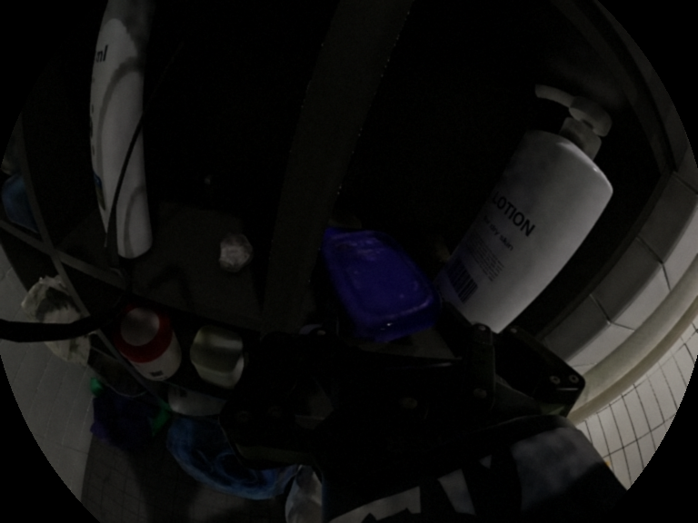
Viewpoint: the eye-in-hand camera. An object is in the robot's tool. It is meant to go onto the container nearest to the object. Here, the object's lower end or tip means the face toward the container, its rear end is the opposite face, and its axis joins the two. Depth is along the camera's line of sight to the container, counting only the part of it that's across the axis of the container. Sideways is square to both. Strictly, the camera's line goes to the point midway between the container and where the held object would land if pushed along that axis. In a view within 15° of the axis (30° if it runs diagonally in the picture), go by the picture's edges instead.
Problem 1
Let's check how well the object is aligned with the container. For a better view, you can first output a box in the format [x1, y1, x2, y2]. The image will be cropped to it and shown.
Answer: [260, 220, 540, 500]
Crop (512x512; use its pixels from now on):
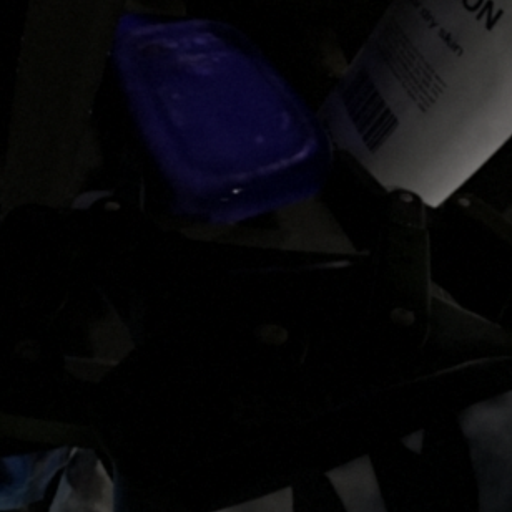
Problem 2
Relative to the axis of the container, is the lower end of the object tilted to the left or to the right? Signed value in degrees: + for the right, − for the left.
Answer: +16.2
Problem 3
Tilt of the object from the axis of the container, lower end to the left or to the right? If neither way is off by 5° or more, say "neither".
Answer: right
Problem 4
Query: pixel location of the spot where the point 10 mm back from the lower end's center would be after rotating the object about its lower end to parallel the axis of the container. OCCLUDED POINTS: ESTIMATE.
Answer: (217, 89)
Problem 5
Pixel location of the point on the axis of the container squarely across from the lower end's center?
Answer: (211, 60)
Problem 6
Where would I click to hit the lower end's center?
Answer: (207, 106)
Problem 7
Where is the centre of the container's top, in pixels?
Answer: (200, 82)
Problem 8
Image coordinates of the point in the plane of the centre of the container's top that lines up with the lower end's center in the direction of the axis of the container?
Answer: (194, 129)
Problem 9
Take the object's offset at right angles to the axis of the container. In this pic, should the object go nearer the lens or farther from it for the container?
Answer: Farther
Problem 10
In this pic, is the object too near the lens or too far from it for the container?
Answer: Too near
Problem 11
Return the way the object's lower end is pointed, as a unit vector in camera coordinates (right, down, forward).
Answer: [-0.03, 0.79, 0.61]
